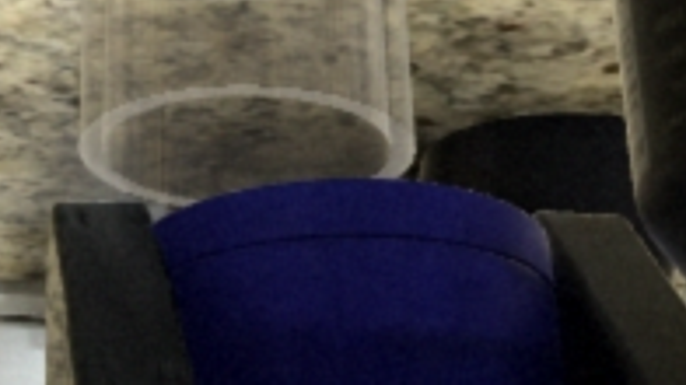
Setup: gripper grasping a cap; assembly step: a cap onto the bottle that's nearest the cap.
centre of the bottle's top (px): (245, 152)
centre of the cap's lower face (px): (336, 252)
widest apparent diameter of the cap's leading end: 418 px
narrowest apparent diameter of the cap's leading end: 142 px
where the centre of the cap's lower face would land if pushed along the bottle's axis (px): (331, 143)
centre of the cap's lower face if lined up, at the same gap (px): (247, 260)
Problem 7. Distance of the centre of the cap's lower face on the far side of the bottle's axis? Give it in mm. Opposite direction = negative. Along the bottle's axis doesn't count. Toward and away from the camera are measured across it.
-1.8
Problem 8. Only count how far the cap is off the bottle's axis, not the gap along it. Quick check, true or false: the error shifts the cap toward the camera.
True
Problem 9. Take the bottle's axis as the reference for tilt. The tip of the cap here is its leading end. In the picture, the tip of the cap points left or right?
left
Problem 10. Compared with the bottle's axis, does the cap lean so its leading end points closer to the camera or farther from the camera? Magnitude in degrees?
0 degrees
